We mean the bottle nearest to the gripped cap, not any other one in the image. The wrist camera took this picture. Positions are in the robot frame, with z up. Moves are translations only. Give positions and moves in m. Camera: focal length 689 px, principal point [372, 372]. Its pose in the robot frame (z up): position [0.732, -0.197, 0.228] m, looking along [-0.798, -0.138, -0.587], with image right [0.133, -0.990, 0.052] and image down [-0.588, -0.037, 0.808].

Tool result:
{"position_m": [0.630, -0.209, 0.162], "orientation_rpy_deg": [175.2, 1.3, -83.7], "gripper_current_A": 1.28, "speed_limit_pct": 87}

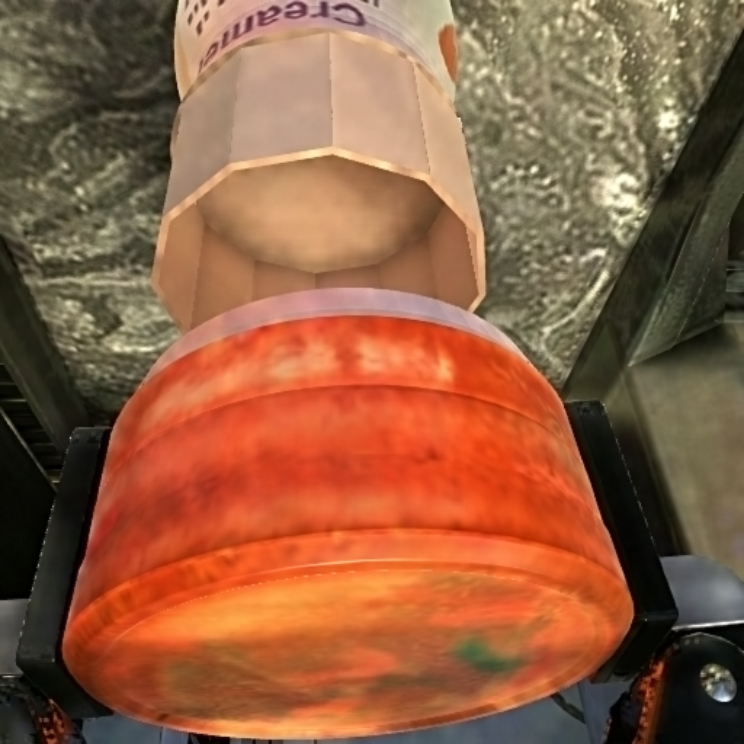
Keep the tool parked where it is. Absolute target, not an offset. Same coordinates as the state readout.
[0.630, -0.209, 0.162]
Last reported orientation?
[175.2, 1.3, -83.7]
